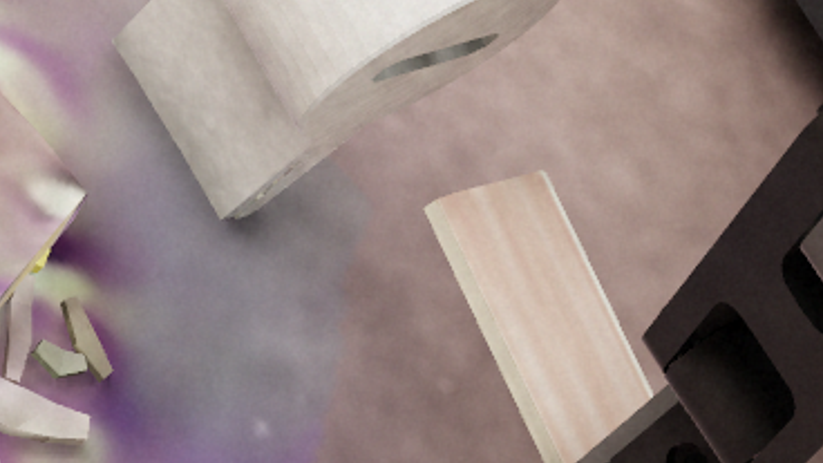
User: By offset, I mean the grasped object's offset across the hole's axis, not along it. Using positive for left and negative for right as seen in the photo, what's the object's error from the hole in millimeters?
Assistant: +3 mm

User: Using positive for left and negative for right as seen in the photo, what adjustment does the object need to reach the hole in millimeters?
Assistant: -3 mm

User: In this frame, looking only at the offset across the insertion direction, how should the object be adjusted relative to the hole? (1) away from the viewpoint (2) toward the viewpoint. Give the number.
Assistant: 2

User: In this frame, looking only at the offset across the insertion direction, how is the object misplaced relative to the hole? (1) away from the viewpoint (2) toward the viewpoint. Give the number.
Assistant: 1

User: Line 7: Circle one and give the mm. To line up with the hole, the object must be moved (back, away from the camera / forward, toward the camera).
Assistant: Forward, toward the camera, 3 mm

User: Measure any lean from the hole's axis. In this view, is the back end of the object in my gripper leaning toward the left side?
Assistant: Yes

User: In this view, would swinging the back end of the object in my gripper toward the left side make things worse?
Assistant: Yes
